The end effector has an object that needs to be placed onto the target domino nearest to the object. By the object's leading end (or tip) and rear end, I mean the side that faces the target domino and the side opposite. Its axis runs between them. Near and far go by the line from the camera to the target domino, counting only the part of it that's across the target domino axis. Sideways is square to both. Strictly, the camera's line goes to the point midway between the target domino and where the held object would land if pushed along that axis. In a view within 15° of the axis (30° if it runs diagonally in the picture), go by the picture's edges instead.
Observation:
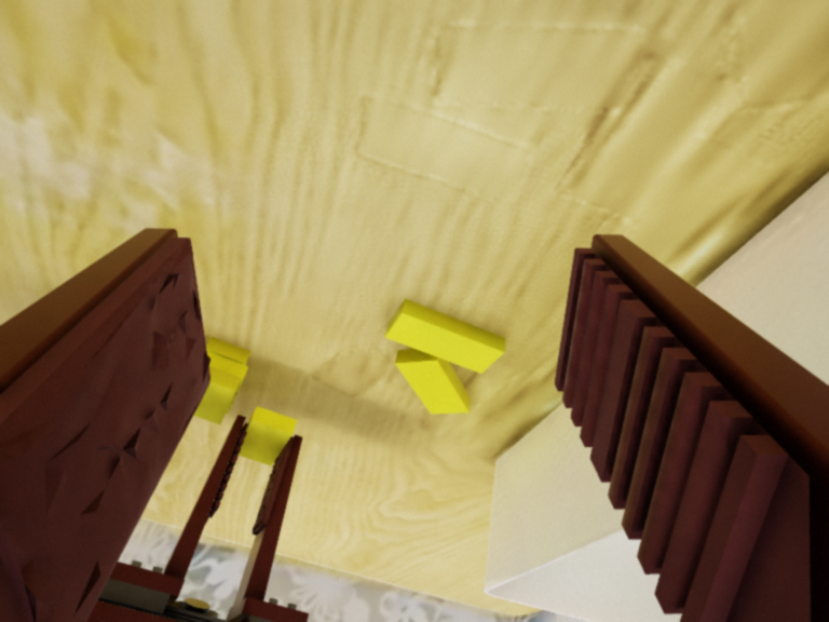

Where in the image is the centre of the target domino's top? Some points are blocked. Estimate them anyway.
[207, 402]
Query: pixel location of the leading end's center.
[266, 431]
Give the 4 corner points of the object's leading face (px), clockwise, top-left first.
[256, 405], [297, 419], [275, 453], [239, 441]
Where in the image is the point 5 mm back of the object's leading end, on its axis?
[263, 440]
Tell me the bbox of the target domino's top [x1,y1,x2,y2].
[181, 375, 236, 425]
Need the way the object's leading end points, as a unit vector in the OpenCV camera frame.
[0.16, -0.76, 0.63]
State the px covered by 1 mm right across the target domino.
2.1
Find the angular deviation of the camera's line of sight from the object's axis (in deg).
66 degrees
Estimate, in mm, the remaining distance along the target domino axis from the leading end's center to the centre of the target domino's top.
3.9 mm
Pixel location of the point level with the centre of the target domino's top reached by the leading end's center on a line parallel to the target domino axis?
[269, 424]
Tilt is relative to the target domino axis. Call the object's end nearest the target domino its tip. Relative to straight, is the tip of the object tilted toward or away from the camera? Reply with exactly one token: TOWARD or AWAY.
AWAY
